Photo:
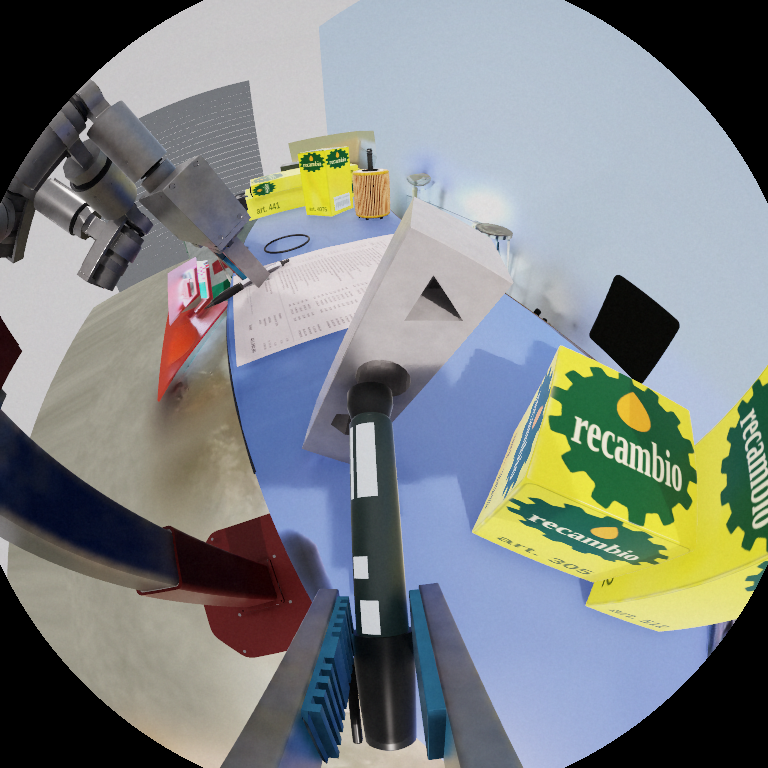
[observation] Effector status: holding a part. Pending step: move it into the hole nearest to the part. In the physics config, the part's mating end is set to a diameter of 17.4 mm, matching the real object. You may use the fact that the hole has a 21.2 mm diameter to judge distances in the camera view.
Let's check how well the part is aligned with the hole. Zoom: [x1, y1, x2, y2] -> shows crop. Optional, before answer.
[210, 310, 470, 570]
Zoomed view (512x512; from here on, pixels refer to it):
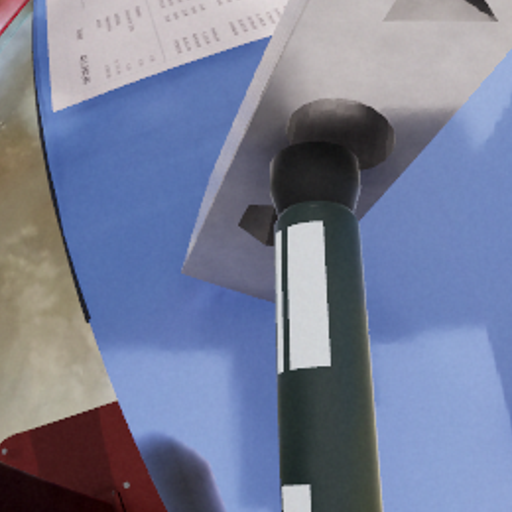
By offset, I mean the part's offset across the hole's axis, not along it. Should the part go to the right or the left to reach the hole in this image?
The right
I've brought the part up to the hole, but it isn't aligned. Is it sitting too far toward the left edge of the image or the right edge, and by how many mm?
The left edge, 4.4 mm
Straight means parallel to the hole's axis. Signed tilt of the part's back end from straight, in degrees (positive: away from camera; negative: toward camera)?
+5°
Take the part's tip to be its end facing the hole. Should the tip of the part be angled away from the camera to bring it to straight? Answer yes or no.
yes
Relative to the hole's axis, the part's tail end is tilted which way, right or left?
right
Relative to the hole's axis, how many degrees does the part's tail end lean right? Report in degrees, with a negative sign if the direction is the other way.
+11
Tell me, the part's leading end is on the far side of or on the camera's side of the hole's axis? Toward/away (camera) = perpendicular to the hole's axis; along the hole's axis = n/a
far side
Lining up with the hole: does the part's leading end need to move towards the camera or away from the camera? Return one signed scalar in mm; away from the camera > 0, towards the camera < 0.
-6.1
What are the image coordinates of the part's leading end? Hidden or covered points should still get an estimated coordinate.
[314, 158]
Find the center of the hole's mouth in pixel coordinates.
[340, 137]
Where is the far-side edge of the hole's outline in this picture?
[333, 170]
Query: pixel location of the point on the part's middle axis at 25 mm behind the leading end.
[319, 275]
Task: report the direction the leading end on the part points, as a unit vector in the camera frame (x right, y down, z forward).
[-0.06, -0.82, 0.56]
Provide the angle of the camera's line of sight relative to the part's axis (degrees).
57
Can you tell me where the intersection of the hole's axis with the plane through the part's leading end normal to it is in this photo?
[339, 142]
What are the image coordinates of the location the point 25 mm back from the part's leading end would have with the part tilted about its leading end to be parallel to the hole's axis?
[293, 267]
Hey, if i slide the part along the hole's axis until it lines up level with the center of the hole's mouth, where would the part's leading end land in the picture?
[314, 153]
